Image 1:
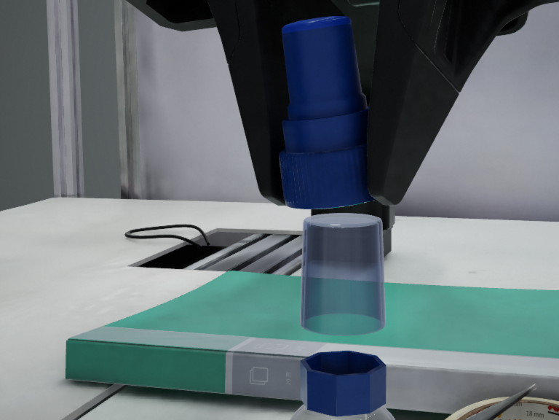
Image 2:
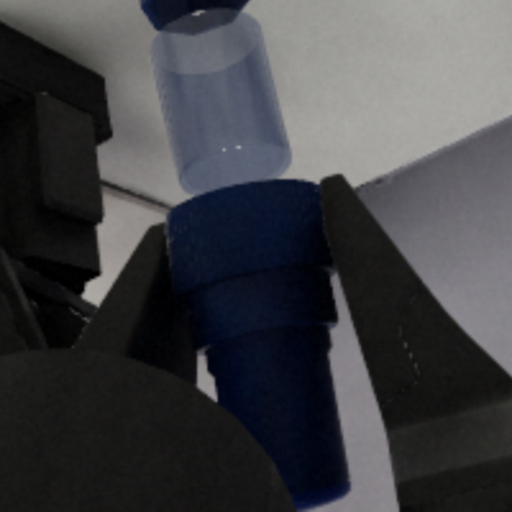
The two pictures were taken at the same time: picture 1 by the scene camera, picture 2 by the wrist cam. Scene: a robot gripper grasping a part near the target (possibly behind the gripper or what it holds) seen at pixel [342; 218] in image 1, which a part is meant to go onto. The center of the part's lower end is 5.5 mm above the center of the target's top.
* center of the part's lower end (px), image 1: [339, 197]
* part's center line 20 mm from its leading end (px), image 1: [328, 121]
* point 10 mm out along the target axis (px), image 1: [342, 179]
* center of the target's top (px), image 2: [236, 173]
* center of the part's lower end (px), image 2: [245, 205]
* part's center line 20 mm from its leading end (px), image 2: [265, 326]
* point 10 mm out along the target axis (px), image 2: [248, 226]
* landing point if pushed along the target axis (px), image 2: [238, 176]
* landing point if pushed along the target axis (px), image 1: [339, 219]

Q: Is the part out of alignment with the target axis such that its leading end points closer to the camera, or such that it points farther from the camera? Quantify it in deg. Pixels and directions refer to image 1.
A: 3° farther

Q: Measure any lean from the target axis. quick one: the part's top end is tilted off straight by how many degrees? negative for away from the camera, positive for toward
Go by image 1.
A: +3°

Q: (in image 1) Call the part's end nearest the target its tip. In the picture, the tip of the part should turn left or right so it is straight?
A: left

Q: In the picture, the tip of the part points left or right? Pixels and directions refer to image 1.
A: right
